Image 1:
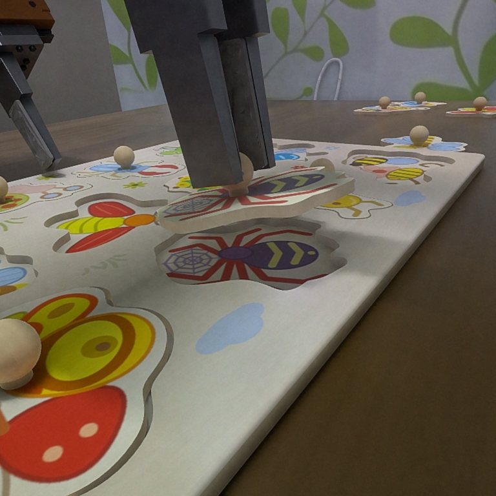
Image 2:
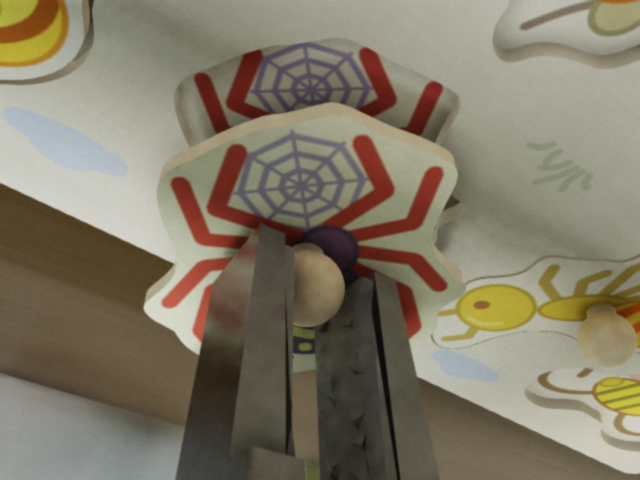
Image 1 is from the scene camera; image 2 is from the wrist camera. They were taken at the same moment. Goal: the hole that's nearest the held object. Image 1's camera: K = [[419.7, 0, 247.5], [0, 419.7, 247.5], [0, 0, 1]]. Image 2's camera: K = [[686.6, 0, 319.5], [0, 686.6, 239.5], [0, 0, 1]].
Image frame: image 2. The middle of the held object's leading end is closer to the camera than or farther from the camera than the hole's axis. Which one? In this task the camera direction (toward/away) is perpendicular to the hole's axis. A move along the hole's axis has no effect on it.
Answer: farther
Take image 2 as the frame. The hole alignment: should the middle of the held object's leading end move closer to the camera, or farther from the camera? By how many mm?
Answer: closer, 2.4 mm
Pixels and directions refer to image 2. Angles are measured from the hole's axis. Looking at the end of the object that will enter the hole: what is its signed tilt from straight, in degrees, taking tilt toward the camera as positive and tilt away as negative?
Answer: -10°
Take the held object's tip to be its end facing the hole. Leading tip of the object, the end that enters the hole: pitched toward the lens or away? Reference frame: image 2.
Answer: Away
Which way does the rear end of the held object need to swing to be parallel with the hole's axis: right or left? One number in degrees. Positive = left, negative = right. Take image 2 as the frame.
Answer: +6
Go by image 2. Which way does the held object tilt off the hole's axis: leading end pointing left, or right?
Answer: left
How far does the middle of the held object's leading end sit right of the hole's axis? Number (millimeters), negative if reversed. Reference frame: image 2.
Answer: +0.4
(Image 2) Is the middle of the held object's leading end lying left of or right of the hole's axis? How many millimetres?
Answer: right, 0.4 mm
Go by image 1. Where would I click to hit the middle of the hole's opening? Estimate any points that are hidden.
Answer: (248, 248)
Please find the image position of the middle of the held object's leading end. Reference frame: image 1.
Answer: (253, 201)
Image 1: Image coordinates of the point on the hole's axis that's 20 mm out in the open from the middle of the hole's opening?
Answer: (245, 192)
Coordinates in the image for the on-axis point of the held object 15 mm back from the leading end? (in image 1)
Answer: (243, 156)
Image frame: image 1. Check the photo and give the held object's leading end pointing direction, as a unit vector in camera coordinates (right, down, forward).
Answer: [0.21, 0.93, 0.31]
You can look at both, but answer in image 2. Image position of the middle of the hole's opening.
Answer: (309, 180)
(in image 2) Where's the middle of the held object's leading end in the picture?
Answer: (302, 258)
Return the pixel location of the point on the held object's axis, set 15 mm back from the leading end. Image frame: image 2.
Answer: (303, 324)
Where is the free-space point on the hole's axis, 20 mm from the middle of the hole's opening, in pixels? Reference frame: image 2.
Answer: (298, 266)
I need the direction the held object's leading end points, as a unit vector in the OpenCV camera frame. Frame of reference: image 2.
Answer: [-0.03, -0.70, 0.72]
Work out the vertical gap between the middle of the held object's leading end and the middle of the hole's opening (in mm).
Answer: 16.5 mm
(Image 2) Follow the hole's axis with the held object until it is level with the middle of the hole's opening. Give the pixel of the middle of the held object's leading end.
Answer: (310, 189)
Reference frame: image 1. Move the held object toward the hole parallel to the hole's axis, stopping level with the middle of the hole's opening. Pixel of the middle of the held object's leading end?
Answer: (255, 247)
